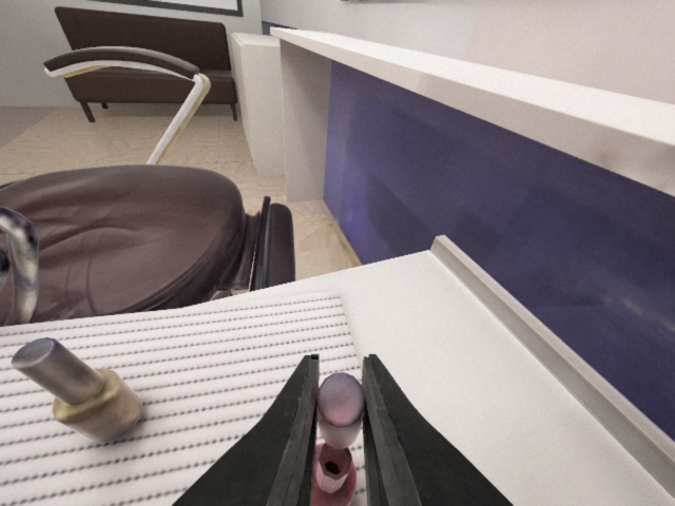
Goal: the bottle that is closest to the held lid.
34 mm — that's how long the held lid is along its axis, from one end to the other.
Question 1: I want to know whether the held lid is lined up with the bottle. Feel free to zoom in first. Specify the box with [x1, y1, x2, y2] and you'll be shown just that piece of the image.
[240, 356, 390, 506]
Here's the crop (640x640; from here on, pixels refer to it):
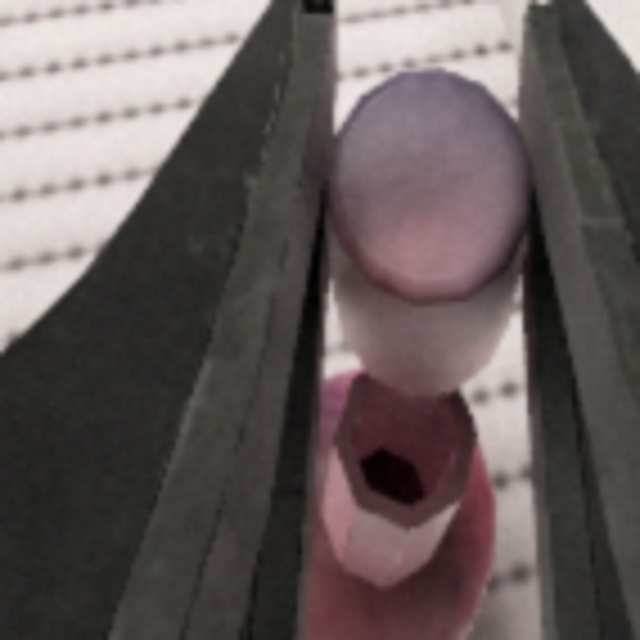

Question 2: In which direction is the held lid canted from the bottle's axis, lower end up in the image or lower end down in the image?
Up

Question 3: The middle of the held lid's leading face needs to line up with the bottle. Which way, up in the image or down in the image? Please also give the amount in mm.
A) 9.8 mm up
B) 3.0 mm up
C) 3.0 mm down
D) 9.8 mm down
D

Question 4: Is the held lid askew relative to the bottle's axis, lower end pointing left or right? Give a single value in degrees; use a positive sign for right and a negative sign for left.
4

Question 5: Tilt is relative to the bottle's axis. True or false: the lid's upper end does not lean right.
true

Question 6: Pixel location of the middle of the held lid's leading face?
(422, 284)

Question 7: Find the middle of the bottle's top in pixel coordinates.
(406, 435)

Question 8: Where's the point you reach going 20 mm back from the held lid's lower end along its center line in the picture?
(426, 226)

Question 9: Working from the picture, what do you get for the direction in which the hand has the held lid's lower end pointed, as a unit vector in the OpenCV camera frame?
[-0.01, 0.69, 0.73]

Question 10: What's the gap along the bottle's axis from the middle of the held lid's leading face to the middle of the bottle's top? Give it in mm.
Hard to tell from nearly end-on: probably 1 to 14 mm. A look from the side would settle it.

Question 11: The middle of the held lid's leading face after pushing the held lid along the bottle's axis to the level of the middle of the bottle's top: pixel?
(417, 304)
